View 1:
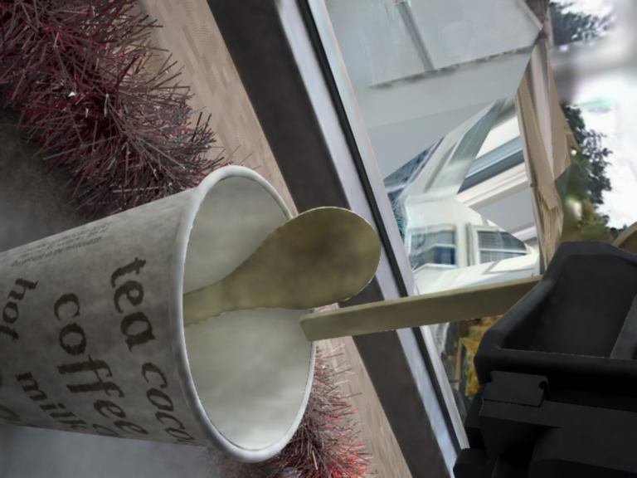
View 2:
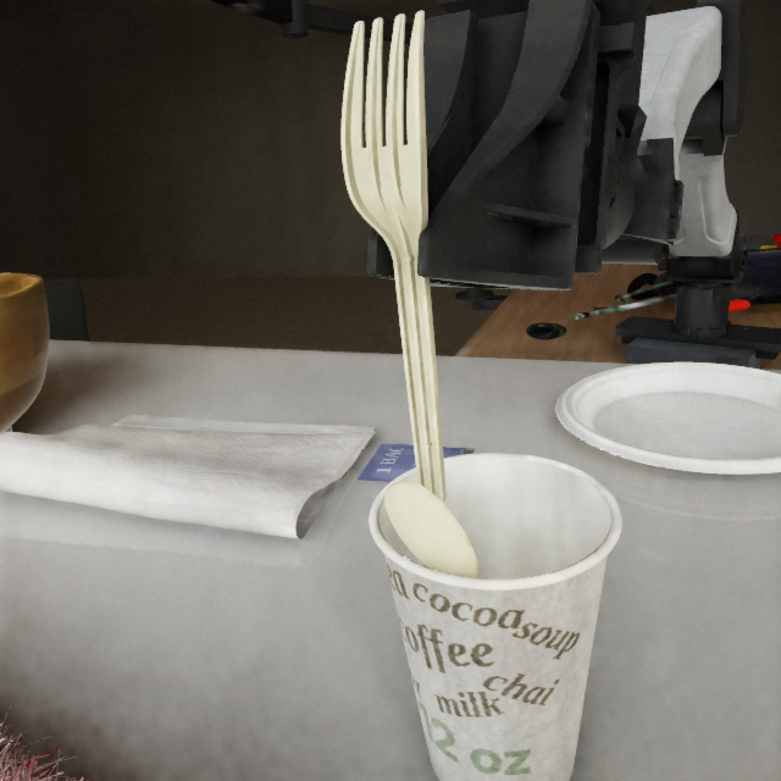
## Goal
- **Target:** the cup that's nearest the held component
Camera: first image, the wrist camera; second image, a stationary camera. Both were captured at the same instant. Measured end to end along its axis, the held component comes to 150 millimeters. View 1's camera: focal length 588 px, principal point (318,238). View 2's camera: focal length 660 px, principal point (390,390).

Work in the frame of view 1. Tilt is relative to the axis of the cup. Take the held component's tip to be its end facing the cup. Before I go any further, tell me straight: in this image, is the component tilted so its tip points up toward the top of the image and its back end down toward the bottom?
No
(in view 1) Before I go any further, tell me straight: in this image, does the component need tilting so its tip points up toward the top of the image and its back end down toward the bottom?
Yes
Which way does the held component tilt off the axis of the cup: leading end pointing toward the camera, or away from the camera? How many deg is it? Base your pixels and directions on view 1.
Toward, 3 degrees
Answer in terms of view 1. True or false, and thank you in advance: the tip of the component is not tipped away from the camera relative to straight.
True
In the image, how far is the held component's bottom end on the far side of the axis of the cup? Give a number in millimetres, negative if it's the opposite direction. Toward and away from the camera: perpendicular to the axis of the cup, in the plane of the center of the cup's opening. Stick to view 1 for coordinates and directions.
19.9
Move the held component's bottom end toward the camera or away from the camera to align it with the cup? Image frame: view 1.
Toward
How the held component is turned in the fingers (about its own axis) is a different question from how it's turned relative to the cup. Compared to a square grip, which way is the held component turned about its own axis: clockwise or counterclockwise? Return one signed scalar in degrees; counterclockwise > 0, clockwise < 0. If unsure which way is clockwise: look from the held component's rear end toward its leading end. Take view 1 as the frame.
1
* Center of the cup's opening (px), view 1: (259,307)
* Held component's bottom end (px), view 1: (304,328)
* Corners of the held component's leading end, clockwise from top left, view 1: (300,314), (309,336), (308,342), (298,320)
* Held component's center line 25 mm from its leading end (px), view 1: (376,316)
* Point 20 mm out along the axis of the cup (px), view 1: (319,300)
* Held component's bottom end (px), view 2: (433,499)
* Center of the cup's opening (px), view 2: (493,506)
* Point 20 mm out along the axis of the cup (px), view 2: (492,456)
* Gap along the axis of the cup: 5.5 mm
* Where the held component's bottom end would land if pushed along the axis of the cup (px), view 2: (433,512)
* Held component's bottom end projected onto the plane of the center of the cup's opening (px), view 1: (289,330)
